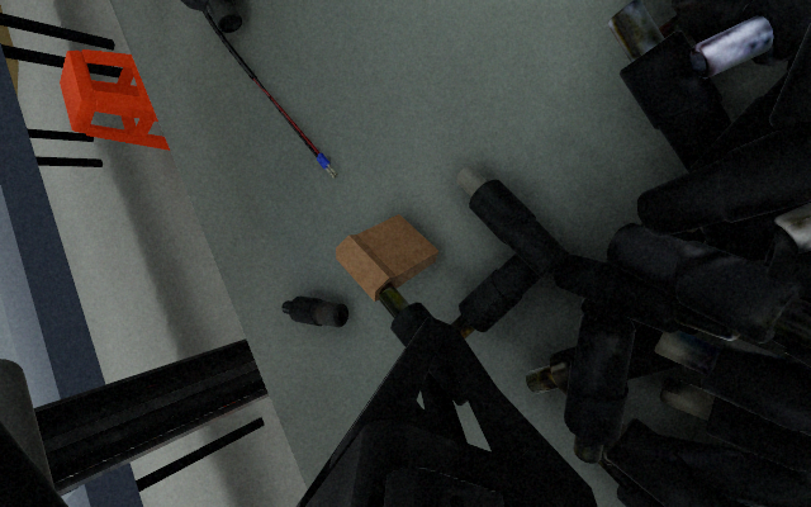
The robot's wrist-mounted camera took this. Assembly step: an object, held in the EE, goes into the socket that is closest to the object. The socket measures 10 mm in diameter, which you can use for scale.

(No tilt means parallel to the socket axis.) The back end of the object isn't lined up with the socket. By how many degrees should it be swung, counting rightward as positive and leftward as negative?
+2°
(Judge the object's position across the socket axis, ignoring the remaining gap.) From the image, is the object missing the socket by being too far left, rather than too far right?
Yes
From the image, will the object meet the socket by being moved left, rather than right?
No
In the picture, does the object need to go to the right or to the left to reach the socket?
It needs to go to the right.
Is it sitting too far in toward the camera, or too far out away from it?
Too far in toward the camera
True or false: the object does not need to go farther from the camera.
False
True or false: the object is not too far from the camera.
True
